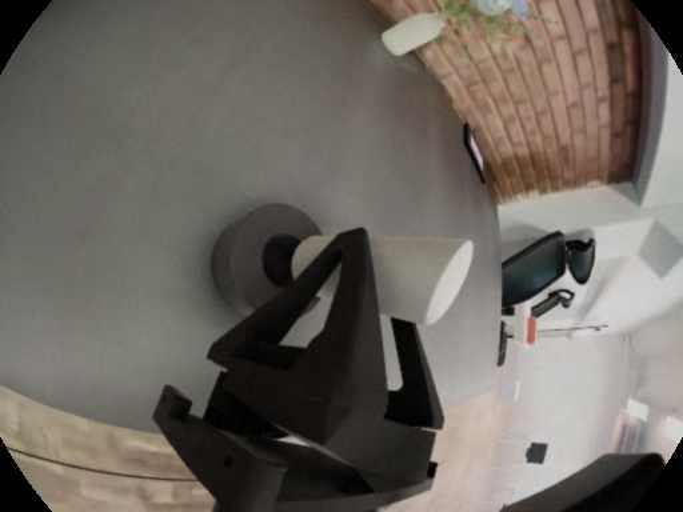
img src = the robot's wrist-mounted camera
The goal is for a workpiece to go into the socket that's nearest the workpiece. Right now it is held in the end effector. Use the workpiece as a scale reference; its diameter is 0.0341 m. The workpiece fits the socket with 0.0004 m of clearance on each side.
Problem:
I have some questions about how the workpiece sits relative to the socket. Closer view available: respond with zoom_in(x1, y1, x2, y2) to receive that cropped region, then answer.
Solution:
zoom_in(240, 120, 530, 410)
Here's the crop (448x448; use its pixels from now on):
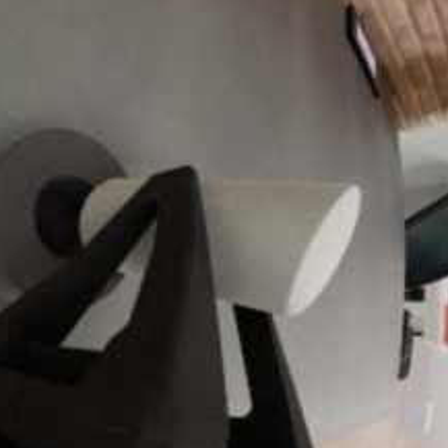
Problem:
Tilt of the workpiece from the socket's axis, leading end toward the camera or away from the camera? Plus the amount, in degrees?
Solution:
Away, 4 degrees
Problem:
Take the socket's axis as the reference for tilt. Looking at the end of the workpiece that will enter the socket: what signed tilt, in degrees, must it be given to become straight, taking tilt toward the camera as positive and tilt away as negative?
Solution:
4°
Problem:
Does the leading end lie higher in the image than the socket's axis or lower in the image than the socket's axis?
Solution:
Lower
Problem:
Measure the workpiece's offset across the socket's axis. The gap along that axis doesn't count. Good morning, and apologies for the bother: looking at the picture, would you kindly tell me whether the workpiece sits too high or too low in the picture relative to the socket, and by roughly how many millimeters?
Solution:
Too low, by 5 mm
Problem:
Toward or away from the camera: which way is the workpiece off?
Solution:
Away from the camera
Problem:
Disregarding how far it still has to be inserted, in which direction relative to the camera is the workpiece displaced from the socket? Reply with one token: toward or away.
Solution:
away
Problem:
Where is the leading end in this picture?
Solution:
(116, 223)
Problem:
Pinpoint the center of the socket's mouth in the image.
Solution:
(71, 217)
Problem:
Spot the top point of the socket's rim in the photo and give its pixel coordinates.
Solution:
(65, 174)
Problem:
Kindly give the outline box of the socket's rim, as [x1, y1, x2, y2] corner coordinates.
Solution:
[34, 174, 105, 260]
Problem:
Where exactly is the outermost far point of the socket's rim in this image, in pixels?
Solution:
(105, 212)
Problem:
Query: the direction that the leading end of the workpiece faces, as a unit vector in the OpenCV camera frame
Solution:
[-0.67, -0.06, 0.74]
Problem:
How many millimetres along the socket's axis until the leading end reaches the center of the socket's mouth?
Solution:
20 mm
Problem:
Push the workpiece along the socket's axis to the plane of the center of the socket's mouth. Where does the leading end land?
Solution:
(85, 227)
